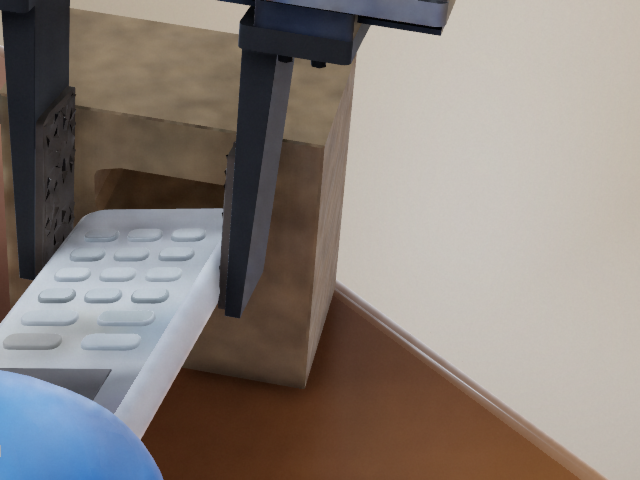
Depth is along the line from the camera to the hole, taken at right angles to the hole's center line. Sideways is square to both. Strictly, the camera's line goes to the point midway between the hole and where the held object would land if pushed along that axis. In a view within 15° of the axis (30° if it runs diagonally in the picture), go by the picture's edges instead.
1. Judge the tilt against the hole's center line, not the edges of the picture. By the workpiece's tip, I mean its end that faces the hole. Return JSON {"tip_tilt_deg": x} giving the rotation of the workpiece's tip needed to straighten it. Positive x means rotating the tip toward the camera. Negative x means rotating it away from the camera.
{"tip_tilt_deg": 11}
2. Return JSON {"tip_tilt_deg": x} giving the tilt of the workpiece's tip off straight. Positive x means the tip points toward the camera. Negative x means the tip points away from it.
{"tip_tilt_deg": -11}
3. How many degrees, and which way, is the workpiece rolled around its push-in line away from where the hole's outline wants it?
11° counterclockwise.
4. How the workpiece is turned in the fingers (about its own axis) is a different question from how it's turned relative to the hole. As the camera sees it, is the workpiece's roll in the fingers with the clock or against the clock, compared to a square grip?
against the clock
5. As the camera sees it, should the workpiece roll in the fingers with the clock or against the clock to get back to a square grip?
with the clock
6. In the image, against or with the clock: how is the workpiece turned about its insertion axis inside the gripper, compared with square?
against the clock
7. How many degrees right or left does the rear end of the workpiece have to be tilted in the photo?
4° right.
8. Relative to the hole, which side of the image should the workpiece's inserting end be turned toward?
Left
